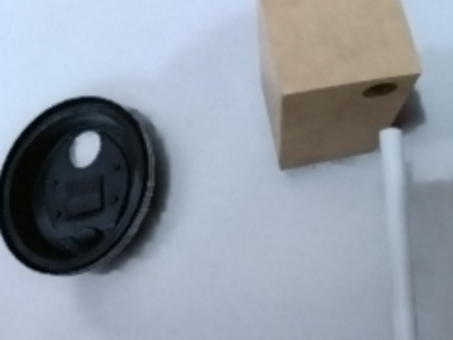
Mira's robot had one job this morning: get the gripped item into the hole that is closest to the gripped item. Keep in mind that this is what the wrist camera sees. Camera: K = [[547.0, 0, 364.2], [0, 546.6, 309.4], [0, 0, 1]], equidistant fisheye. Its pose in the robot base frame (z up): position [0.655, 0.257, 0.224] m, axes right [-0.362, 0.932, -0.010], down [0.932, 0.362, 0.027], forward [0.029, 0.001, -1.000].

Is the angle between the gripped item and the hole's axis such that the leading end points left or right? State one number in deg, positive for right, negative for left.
10

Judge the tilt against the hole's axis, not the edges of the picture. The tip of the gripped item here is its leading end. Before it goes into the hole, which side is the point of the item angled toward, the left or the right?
It's angled toward the right.

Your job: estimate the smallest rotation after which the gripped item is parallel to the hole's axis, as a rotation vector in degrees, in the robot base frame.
[-2, 3, 10]

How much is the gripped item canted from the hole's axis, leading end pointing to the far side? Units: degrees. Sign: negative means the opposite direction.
5

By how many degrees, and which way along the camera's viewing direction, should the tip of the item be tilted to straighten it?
5° toward the camera

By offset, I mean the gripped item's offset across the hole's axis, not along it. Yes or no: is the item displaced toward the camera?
No

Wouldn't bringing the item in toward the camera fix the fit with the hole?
Yes

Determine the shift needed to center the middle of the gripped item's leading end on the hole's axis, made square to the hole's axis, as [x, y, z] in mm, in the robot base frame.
[0.3, -0.4, 6.4]

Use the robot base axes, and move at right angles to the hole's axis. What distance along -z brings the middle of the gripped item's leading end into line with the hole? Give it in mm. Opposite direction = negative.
-6

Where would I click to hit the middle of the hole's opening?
[380, 90]

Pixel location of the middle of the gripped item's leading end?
[390, 132]

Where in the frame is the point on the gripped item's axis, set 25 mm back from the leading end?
[395, 203]

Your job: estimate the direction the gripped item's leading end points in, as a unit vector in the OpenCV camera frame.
[-0.06, -1.00, 0.04]

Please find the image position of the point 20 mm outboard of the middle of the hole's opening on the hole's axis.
[394, 145]

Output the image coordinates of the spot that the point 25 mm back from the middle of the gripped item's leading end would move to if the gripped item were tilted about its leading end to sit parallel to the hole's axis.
[409, 202]

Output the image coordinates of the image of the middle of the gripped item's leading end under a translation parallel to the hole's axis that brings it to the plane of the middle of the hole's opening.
[381, 96]
